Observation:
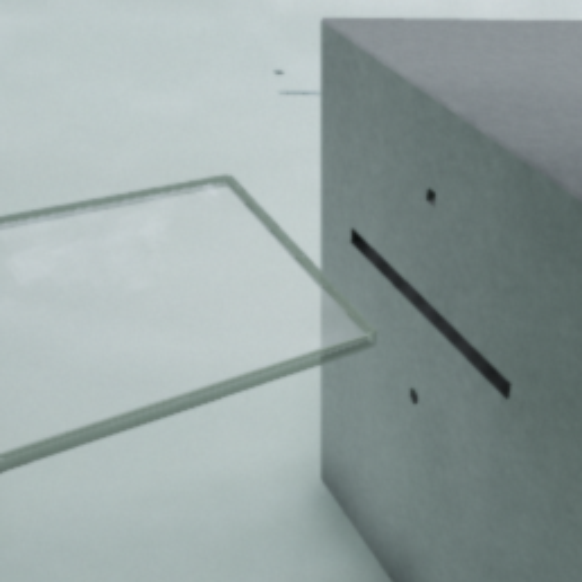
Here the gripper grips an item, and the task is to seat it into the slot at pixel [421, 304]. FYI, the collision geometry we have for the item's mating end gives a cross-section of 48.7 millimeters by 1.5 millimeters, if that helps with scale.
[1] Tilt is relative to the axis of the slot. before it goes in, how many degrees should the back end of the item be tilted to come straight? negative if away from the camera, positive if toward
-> +2.6°
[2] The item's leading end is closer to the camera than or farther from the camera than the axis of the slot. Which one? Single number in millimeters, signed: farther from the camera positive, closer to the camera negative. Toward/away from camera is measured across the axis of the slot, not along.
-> -7.4
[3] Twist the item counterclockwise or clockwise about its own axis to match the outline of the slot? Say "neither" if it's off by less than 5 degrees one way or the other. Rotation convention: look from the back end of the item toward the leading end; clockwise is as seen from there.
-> neither
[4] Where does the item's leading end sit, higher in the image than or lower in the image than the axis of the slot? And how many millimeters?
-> higher, 11.9 mm
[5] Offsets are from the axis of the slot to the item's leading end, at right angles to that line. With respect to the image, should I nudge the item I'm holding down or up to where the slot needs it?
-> down
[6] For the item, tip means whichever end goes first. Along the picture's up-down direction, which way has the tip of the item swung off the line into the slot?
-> Upward
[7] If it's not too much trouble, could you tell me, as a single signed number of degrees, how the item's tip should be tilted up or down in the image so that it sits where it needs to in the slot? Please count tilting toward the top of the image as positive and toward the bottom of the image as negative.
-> -4.1°
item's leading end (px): (296, 248)
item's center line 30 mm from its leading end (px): (48, 309)
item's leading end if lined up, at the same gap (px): (299, 333)
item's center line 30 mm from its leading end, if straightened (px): (42, 291)
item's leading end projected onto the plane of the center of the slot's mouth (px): (426, 226)
